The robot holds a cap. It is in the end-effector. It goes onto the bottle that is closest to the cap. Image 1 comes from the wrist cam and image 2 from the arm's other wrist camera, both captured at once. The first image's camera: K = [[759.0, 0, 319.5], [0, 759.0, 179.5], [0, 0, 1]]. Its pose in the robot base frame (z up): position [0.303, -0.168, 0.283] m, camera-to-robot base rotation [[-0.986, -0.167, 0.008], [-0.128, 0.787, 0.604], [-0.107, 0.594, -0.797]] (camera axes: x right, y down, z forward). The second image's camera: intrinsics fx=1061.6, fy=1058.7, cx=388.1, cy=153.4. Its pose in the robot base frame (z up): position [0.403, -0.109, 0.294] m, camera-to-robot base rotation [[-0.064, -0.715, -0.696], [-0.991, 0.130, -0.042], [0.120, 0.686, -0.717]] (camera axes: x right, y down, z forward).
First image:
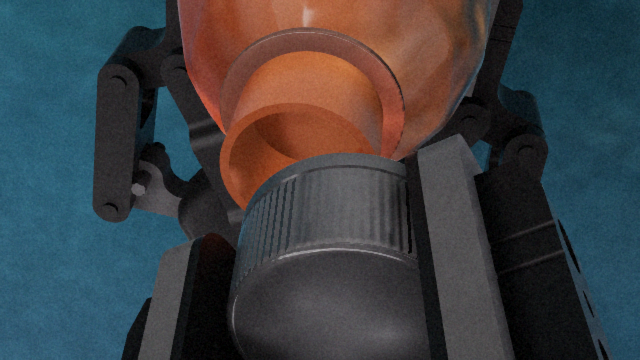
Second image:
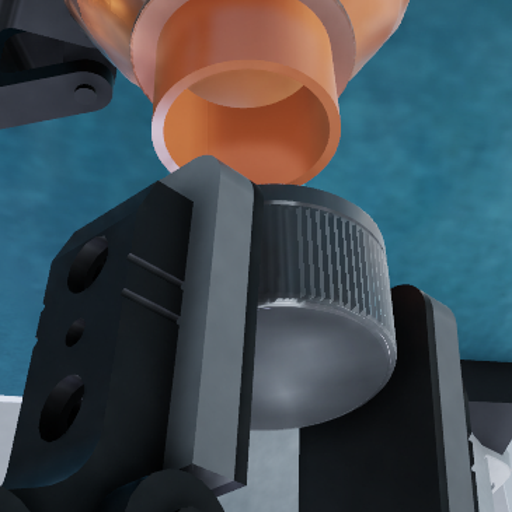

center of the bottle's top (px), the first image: (298, 172)
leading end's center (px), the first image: (348, 237)
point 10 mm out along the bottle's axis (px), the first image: (289, 212)
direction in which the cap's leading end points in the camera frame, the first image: [0.05, -0.62, 0.78]
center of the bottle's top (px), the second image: (247, 133)
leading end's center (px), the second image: (269, 258)
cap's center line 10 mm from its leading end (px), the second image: (271, 323)
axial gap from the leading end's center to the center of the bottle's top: 14.6 mm
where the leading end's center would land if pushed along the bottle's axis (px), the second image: (265, 179)
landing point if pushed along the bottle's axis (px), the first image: (356, 175)

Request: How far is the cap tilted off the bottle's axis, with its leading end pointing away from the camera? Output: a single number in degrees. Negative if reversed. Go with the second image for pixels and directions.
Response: -4

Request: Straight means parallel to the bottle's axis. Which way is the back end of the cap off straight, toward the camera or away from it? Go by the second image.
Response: Away from the camera, by 4°.

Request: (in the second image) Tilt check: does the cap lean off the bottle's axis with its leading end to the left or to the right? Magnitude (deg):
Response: 1° right

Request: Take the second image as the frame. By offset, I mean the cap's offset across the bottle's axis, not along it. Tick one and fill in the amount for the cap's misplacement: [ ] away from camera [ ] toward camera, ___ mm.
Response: Away from camera, 8.7 mm

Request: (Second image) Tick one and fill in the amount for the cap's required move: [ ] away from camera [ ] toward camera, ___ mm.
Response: Toward camera, 8.7 mm

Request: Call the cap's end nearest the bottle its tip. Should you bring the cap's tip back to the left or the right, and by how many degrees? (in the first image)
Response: The right, 4°

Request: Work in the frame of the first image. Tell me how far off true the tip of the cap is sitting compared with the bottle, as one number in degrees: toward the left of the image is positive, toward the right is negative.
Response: 4°
